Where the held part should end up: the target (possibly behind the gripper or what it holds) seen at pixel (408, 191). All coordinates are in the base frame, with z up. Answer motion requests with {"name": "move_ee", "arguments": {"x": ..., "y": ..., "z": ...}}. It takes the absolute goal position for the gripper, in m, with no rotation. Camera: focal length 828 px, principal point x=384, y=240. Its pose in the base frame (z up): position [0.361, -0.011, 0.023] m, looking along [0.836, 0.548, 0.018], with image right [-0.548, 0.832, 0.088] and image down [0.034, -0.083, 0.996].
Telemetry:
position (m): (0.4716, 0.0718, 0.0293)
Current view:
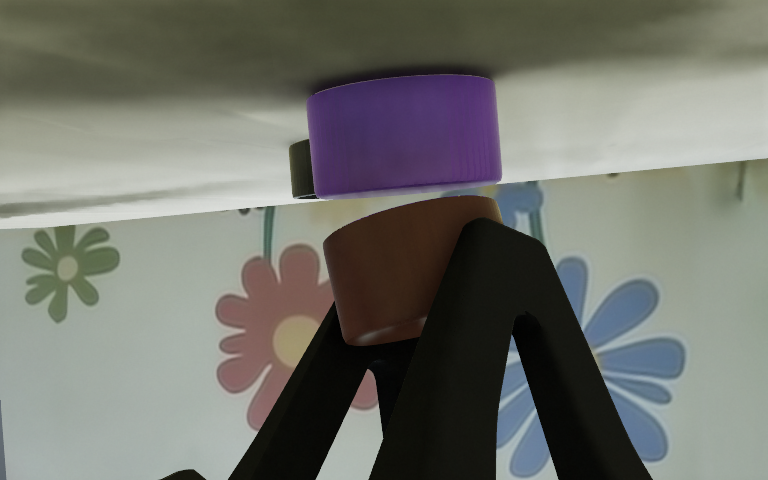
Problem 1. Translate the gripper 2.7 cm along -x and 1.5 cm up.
{"name": "move_ee", "arguments": {"x": 0.4446, "y": 0.0718, "z": 0.0443}}
